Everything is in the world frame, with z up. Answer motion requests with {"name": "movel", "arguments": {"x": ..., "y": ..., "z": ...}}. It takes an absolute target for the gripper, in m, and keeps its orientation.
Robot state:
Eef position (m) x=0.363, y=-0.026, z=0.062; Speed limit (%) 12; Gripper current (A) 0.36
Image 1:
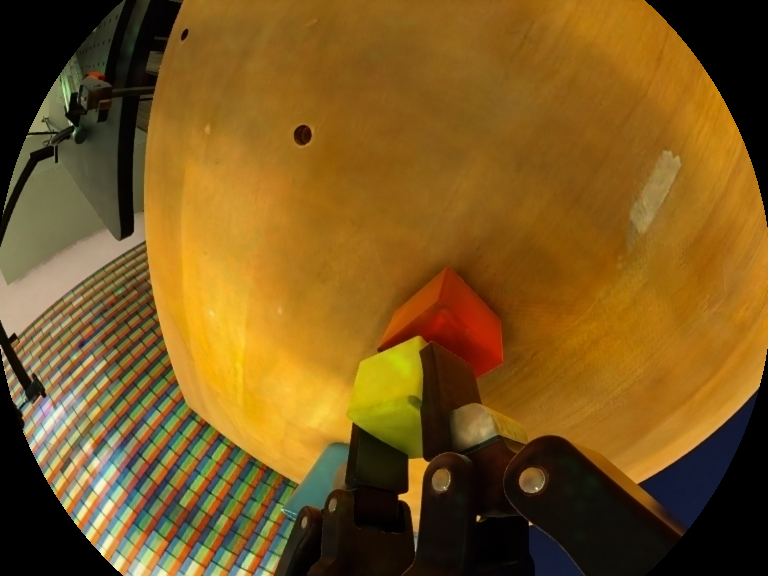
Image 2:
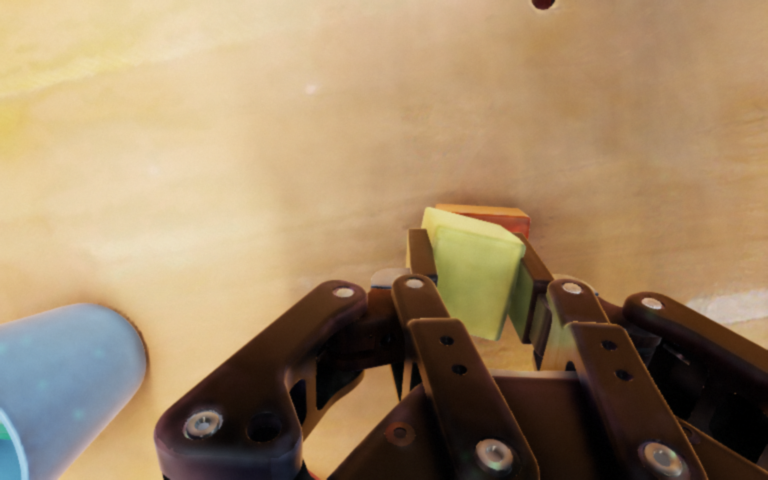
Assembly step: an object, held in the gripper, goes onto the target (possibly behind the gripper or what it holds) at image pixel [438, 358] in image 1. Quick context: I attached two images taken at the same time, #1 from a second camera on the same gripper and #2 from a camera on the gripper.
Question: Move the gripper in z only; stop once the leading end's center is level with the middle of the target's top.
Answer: {"name": "movel", "arguments": {"x": 0.363, "y": -0.026, "z": 0.057}}
